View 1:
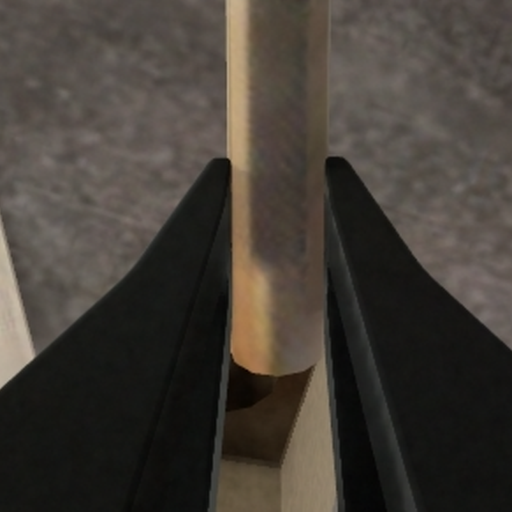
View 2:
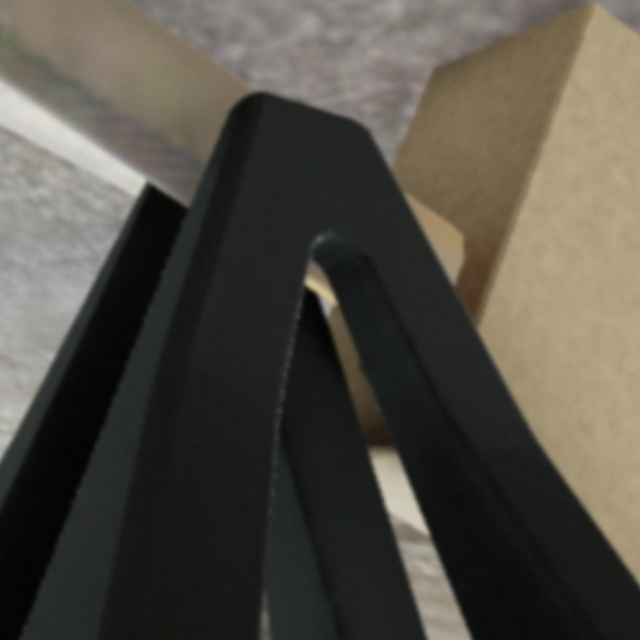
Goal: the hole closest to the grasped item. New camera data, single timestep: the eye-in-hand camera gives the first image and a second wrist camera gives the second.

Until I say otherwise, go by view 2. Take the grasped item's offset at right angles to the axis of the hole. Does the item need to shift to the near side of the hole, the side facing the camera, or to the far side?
far
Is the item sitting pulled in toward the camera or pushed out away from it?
Pulled in toward the camera, 7 mm.
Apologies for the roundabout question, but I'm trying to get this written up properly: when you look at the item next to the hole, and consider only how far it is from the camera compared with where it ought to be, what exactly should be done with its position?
Move it farther from the camera
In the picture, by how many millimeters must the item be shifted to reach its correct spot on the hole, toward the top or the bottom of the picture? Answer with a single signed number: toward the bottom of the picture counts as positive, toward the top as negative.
+4 mm
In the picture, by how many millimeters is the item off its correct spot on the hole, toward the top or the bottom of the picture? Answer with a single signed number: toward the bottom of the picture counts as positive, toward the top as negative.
-4 mm
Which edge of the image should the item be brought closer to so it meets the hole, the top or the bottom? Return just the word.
bottom
